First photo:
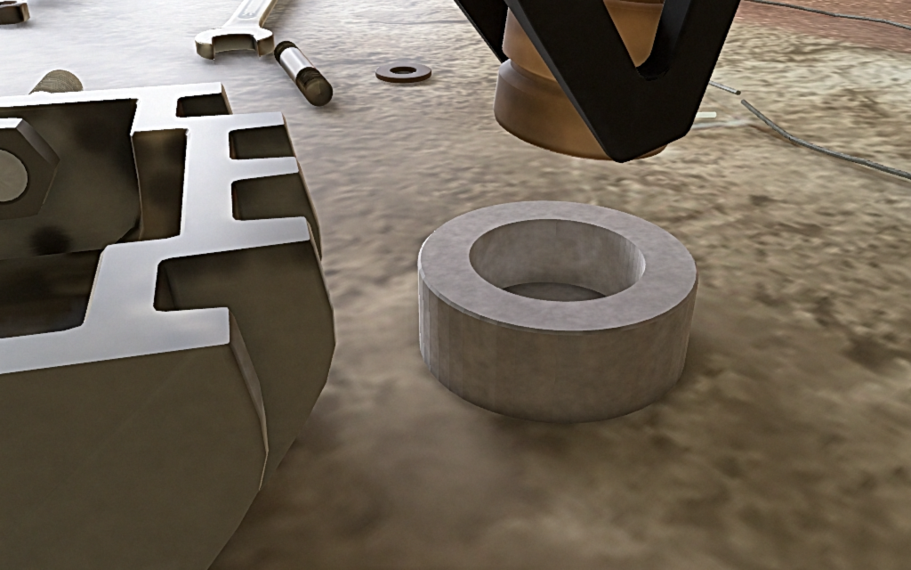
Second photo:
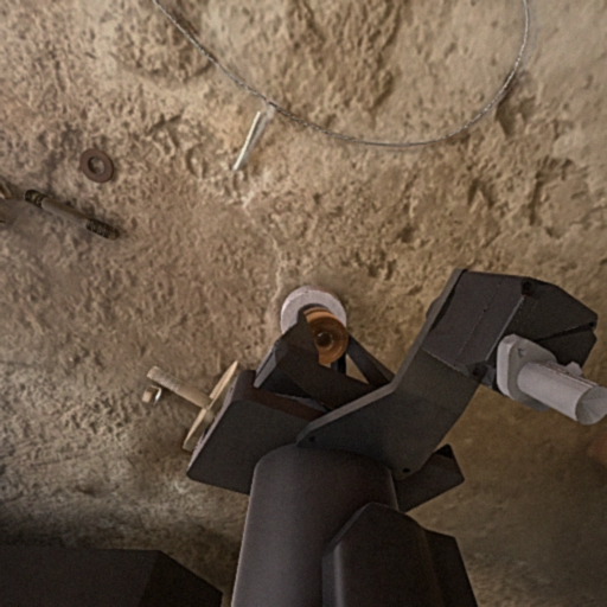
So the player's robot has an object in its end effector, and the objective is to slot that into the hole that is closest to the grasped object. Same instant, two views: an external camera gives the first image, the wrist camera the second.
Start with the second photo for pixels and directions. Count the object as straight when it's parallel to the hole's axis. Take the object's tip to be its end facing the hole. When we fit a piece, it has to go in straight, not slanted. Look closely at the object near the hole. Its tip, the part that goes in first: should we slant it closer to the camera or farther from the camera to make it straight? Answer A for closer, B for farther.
A

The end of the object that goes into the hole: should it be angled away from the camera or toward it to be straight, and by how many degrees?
Toward the camera, 3°

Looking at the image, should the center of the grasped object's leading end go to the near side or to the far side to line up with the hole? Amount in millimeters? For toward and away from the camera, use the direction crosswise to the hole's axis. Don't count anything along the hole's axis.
Far side, 5.2 mm

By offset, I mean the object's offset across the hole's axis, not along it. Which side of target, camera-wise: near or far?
Near.

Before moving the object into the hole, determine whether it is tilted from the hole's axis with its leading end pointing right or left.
Left
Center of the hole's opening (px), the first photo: [556, 256]
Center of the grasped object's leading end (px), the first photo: [579, 129]
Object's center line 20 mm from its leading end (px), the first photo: [602, 21]
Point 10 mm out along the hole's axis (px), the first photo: [559, 210]
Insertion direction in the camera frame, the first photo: [0.00, 0.87, 0.50]
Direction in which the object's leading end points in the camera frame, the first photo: [-0.13, 0.86, 0.50]
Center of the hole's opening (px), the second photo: [313, 322]
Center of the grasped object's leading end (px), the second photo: [316, 328]
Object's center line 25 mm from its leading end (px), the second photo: [323, 340]
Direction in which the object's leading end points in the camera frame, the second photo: [-0.14, -0.23, 0.96]
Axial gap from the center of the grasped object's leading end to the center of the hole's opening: 24.9 mm
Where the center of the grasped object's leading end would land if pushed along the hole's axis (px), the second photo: [313, 317]
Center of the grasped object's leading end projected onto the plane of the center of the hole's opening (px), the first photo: [570, 247]
